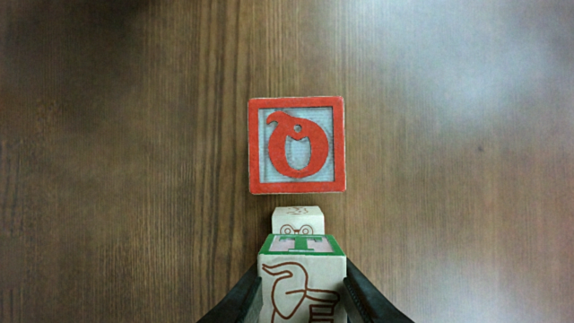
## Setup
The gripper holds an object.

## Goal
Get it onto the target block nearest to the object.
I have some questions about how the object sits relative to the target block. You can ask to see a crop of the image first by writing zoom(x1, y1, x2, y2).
zoom(210, 163, 370, 323)
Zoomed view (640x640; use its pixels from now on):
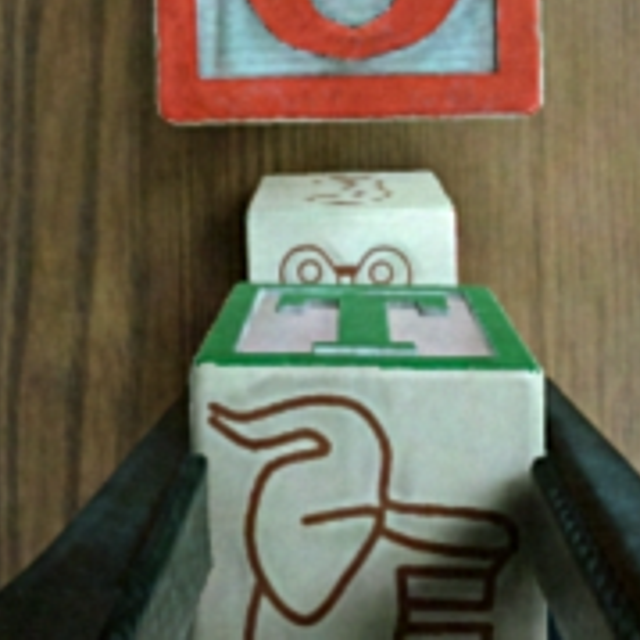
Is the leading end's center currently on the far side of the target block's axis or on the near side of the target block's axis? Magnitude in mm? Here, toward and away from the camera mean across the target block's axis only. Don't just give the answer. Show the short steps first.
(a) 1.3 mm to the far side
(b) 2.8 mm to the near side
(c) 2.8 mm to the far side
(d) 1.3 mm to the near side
Leading end at [361, 417], target block at [353, 315]
Gap along the axis ≈ 25.5 mm
Pushed straight on, it lands at [355, 336]
Its miss has a component of 20.2 px to the far side
Scale that way ≈ 7.11 px/mm
Offset = 20.2 / 7.11 = 2.8 mm
=> c
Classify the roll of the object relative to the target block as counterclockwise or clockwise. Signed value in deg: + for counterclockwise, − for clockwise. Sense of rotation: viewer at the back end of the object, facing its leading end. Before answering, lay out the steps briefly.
Across its leading end, its midline runs from [233, 414] to [491, 420]
Matched to the target block, that would run from [233, 418] to [491, 416]
So it's rolled about 2° clockwise
=> -2
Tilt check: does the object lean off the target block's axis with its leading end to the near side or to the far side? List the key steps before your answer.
If it were straight, the object would be seen about 24° from end-on
It's seen about 20° from end-on
Its back end leans 24 - 20 = 4° to the near side, so its leading end points to the far side
=> far side
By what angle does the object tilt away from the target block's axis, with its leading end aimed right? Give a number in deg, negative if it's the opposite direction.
1
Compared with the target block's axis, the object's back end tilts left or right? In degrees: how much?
1 deg left
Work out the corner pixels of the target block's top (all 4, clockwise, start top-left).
[244, 213], [456, 208], [463, 419], [250, 423]
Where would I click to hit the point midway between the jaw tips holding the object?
[362, 430]
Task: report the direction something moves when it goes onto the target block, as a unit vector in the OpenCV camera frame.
[0.03, 0.02, 1.00]
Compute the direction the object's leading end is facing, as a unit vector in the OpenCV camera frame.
[0.05, 0.09, 0.99]
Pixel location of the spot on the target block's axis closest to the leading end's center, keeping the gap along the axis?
[358, 392]
